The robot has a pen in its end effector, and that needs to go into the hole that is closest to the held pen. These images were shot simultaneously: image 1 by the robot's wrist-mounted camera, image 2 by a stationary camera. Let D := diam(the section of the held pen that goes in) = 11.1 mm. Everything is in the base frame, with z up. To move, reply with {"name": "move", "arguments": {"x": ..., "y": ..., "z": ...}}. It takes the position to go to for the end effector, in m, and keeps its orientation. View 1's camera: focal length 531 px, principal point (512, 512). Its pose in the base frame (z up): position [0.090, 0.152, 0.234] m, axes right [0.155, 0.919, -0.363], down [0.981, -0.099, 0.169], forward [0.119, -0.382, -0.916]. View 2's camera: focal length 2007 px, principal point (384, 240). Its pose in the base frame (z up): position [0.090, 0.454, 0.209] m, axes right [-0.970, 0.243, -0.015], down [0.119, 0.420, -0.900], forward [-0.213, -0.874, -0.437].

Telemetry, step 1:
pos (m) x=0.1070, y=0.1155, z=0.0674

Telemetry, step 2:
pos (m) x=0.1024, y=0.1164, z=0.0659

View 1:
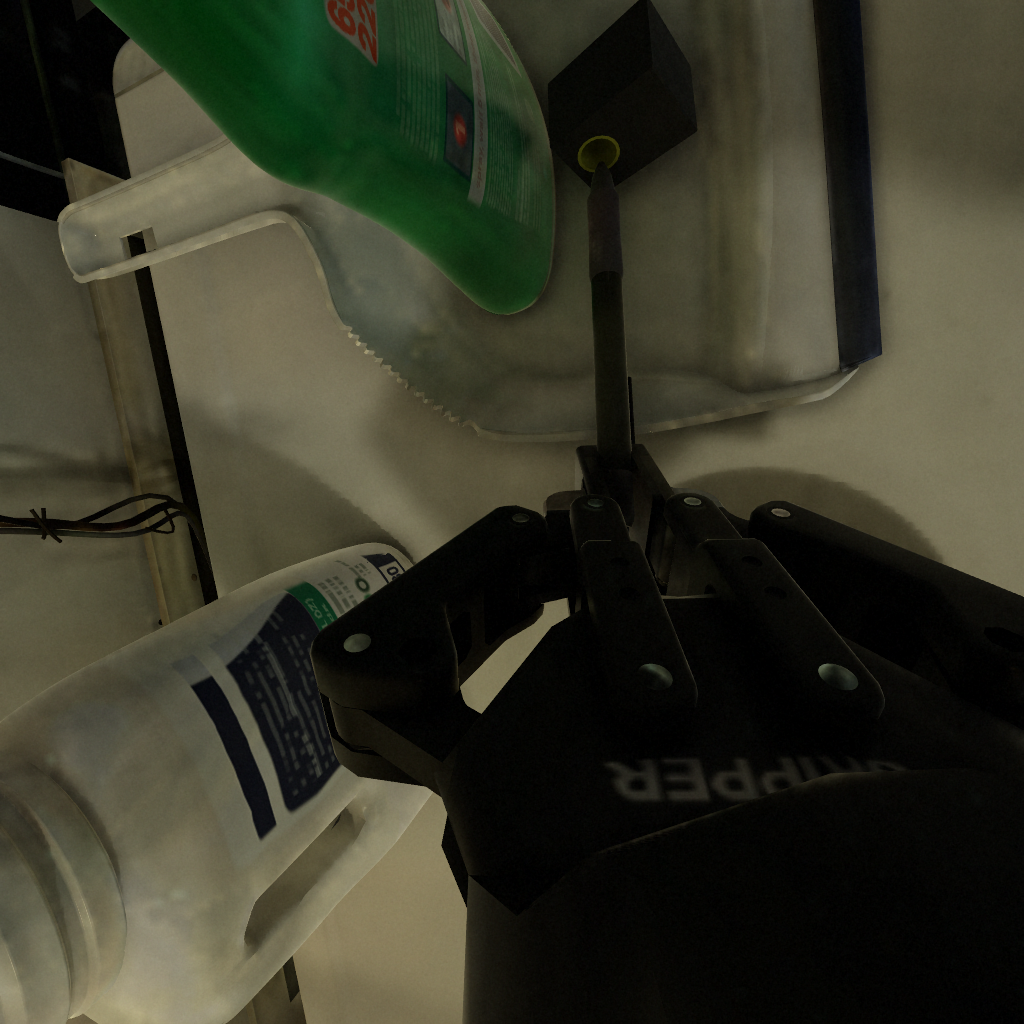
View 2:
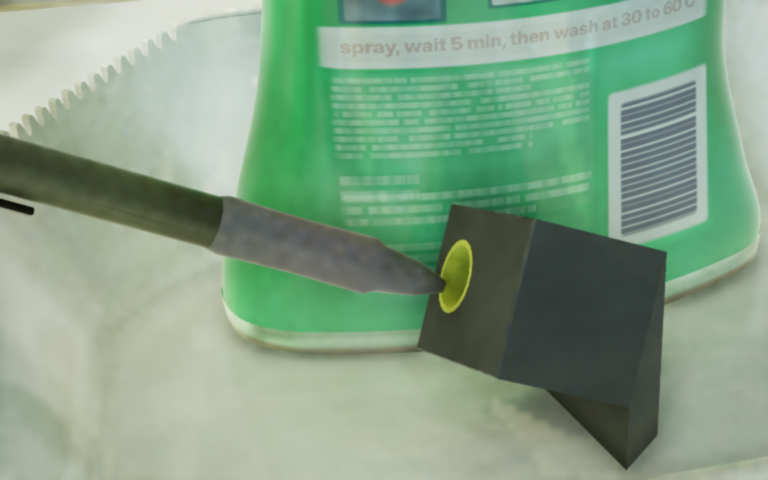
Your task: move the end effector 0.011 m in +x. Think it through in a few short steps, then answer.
Now at x=0.1024, y=0.1164, z=0.0659
Move by x=0.0110, y=0.0000, z=0.0000
x: 0.1024 + 0.0110 = 0.1134
y: 0.1164 + 0.0000 = 0.1164
z: 0.0659 + 0.0000 = 0.0659
Answer: {"name": "move", "arguments": {"x": 0.1134, "y": 0.1164, "z": 0.0659}}
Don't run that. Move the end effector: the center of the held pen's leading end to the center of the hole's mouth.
{"name": "move", "arguments": {"x": 0.0998, "y": 0.1162, "z": 0.0676}}
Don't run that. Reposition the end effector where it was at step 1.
{"name": "move", "arguments": {"x": 0.1070, "y": 0.1155, "z": 0.0674}}
